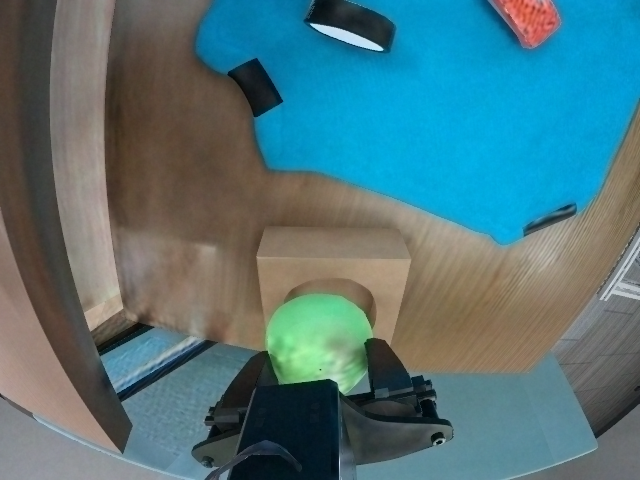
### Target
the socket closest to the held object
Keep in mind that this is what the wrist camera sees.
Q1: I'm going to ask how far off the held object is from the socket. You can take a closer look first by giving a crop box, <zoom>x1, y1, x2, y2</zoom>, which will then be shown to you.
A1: <zoom>190, 210, 430, 450</zoom>
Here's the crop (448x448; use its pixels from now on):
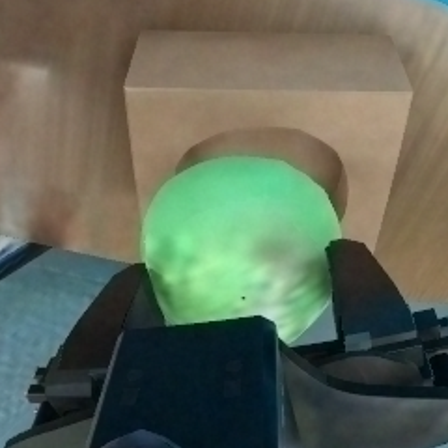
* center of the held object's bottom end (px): [243, 251]
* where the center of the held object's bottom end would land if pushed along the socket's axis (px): [243, 187]
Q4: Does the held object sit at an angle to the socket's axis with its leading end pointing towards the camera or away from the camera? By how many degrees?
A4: 23.2 degrees away
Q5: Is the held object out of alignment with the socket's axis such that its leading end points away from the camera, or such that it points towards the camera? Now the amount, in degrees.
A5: 23.2 degrees away
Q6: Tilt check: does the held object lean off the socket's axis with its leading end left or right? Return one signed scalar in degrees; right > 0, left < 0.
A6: 1.4
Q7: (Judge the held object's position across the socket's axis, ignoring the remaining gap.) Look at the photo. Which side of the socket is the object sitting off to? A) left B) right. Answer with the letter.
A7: A
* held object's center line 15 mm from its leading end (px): [242, 275]
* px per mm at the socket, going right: 2.9
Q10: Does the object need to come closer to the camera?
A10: No.
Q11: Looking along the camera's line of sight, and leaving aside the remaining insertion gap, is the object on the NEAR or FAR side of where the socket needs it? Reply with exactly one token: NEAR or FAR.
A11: NEAR
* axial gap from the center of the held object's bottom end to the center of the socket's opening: 28.8 mm
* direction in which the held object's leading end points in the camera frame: [0.03, -0.15, 0.99]
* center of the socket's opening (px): [261, 198]
